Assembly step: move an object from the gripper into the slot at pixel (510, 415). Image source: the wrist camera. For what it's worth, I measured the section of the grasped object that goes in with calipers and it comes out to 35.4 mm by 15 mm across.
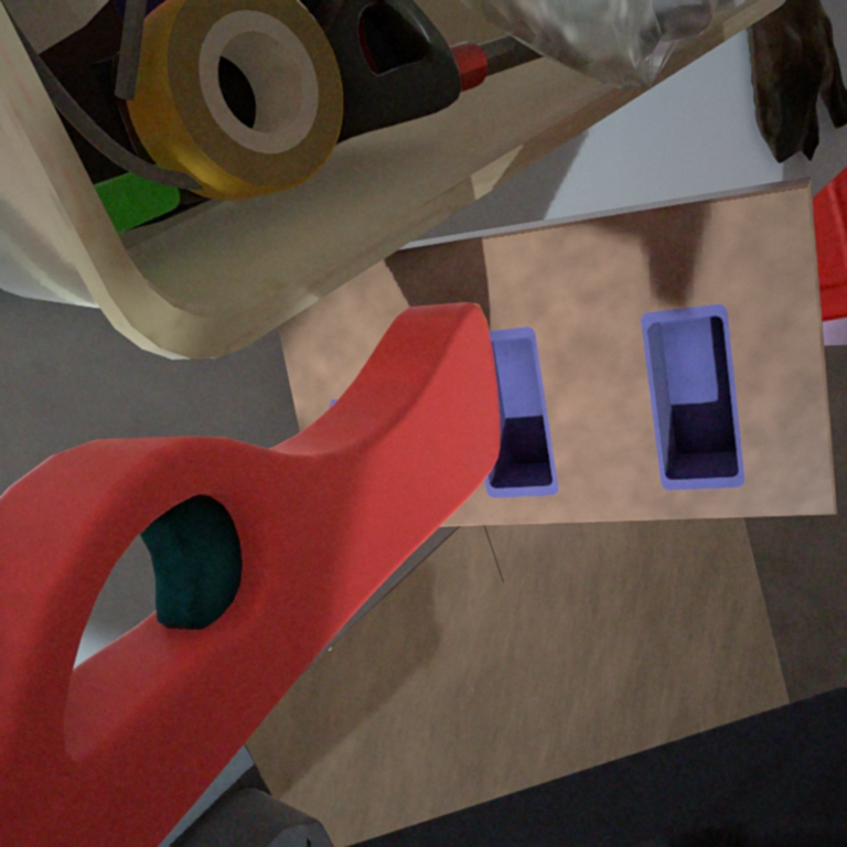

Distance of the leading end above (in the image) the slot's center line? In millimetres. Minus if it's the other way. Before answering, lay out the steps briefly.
Leading end at [464, 378], slot at [510, 415]
Gap along the axis ≈ 25.8 mm
Pushed straight in, it lands at [500, 353]
Its miss has a component of 60.2 px toward the top of the picture
Scale that way ≈ 4.07 px/mm
Offset = 60.2 / 4.07 = 14.8 mm
Answer: 14.8
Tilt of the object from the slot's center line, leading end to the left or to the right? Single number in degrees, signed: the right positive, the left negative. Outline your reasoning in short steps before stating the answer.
Leading end at [464, 378]
50 mm back along its center line: [372, 450]
If it were straight, that would be at [364, 447]
The difference has a component of 8.1 px to the right
At about 5.57 px/mm, that's 8.1 / 5.57 = 1.5 mm
Its back end leans asin(1.5 / 50) = 2° that way, so its leading end points to the left
Answer: -2
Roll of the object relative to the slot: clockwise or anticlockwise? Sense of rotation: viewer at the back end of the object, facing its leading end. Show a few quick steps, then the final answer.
Across its leading end, its midline runs from [458, 330] to [470, 425]
Matched to the slot, that would run from [456, 330] to [472, 425]
So it's rolled about 3° clockwise
Answer: Clockwise
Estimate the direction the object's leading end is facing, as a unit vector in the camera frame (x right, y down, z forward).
[0.34, -0.28, 0.90]
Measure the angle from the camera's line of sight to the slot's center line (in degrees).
23°
